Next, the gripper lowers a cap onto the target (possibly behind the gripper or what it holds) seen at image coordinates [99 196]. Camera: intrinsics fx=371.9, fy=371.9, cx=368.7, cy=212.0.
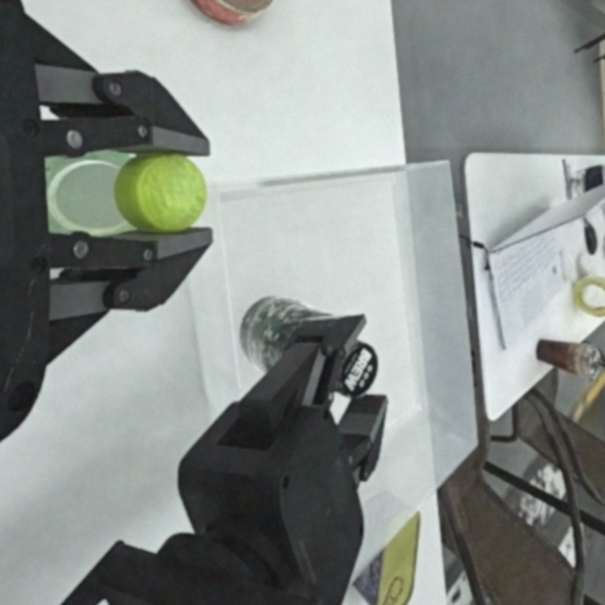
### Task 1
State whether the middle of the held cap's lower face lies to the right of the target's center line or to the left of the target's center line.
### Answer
right
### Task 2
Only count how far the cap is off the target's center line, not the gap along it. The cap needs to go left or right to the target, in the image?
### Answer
Left
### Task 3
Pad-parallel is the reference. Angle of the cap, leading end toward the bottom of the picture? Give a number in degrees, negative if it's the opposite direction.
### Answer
1
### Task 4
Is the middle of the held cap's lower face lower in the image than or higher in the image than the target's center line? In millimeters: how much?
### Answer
1.0 mm higher
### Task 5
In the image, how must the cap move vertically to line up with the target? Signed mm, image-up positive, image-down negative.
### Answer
-1.0 mm
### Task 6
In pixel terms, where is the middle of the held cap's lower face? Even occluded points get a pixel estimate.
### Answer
x=155, y=192
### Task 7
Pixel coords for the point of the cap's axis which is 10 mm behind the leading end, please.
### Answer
x=172, y=192
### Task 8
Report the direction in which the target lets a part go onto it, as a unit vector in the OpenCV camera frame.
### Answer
[-0.68, 0.02, 0.74]
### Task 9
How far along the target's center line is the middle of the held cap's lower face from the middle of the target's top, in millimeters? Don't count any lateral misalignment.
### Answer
Unclear when looking along the axis: about 12 to 31 mm. A side view would settle it.
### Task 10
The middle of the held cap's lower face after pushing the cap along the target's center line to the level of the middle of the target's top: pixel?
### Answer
x=144, y=195
